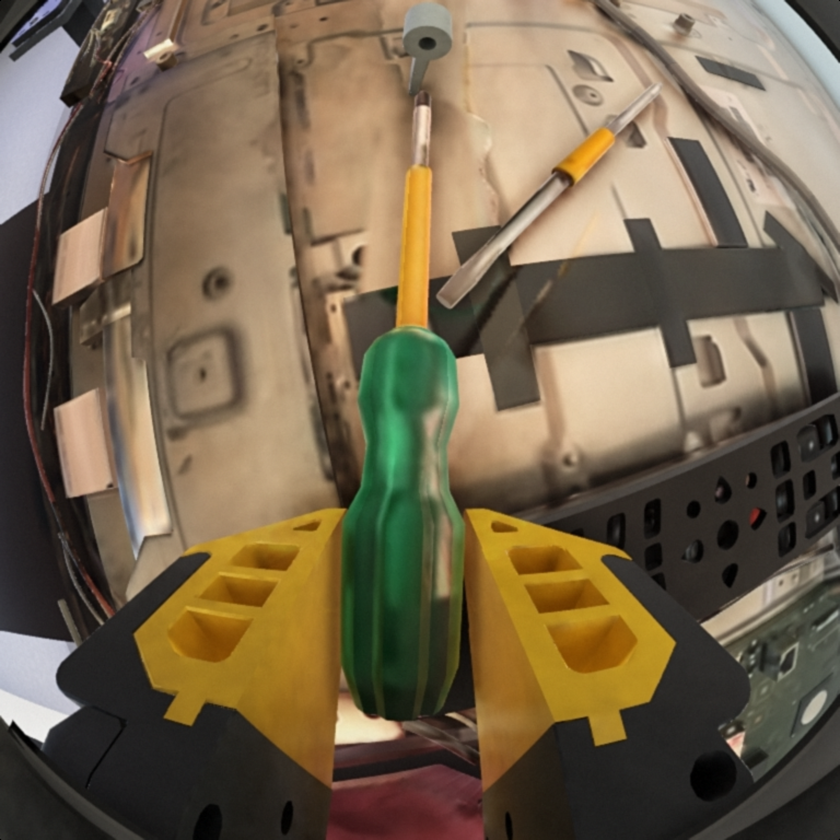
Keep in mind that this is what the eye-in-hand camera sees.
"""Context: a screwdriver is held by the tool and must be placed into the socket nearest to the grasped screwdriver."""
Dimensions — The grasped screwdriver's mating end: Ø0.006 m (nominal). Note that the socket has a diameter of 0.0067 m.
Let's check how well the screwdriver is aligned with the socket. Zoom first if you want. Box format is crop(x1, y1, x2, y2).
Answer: crop(350, 20, 490, 160)
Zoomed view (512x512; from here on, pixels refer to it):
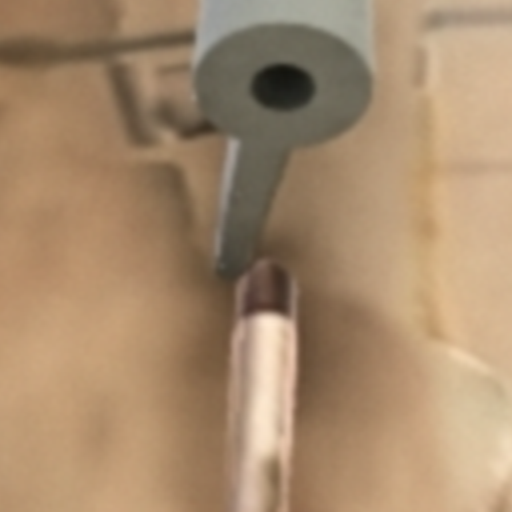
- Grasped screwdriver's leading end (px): (268, 265)
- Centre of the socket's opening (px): (282, 87)
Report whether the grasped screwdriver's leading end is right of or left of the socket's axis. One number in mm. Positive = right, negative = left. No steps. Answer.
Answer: -1
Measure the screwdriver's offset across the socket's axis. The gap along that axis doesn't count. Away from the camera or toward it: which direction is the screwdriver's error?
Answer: Away from the camera.
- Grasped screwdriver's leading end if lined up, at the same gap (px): (278, 181)
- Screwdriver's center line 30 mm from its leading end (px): (259, 430)
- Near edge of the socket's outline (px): (284, 63)
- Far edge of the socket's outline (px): (281, 111)
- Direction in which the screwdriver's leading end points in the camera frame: [0.03, -0.98, 0.22]
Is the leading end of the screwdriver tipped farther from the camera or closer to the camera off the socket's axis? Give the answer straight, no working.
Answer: Farther
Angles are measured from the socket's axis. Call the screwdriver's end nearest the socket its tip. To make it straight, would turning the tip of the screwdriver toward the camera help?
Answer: Yes
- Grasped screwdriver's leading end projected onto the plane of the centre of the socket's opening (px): (273, 170)
